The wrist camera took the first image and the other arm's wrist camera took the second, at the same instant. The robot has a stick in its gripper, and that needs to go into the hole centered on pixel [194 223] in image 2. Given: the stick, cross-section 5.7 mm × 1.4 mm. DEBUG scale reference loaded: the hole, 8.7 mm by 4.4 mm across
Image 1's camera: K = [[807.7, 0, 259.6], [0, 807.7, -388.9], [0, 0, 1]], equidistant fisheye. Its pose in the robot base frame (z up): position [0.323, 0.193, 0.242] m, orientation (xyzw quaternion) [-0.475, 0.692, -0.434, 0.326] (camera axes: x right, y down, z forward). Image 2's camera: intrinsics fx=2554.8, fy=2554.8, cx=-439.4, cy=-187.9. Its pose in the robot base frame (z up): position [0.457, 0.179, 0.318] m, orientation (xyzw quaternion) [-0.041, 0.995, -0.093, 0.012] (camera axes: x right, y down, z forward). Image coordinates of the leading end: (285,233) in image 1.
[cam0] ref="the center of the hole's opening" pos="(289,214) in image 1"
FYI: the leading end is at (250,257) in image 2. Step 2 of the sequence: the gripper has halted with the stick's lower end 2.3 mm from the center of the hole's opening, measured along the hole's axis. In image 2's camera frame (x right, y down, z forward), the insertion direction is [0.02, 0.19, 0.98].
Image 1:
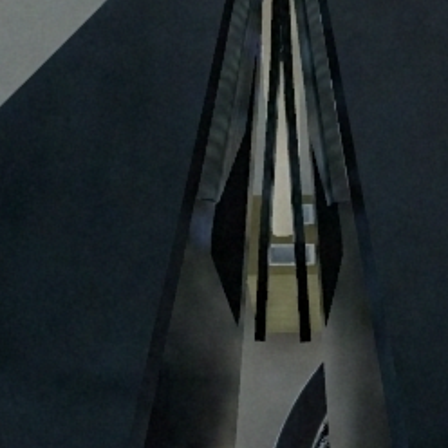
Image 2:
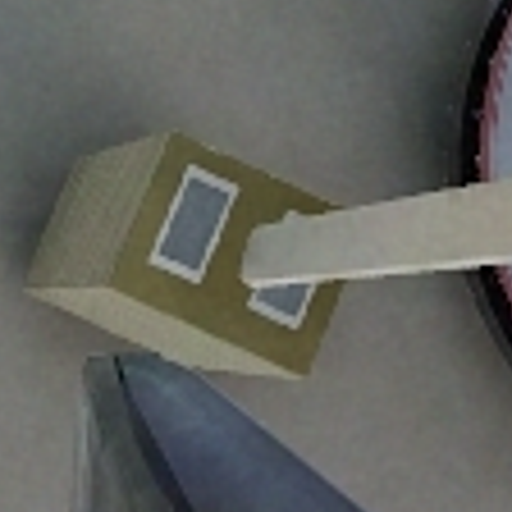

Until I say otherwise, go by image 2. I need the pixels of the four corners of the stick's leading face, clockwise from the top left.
(249,232), (263,236), (251,283), (237,278)
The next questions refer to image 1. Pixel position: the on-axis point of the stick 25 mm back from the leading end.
(284,188)
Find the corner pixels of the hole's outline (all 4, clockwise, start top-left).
(270,206), (308,206), (309,222), (270,223)
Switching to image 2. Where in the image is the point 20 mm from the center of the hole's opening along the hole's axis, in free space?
(242,217)
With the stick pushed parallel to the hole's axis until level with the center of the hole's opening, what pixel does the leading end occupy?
(245,257)
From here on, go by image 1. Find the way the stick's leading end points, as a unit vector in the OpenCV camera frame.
[0.03, 0.92, 0.39]
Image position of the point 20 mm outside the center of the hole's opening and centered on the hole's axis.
(288,180)
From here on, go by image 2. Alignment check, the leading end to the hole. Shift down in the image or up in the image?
up
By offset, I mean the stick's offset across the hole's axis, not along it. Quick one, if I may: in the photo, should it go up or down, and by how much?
Up, 3 mm
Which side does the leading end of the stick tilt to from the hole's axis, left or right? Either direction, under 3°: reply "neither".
neither
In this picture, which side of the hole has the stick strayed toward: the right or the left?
It has strayed toward the right.
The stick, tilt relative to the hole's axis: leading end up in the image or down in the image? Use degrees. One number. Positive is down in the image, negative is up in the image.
1
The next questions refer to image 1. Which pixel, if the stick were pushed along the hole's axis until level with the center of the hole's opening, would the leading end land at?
(285,236)
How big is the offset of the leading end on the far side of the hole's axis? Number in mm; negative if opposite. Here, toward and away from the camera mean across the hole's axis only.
-6
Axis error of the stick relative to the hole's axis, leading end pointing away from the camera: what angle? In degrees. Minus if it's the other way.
-1
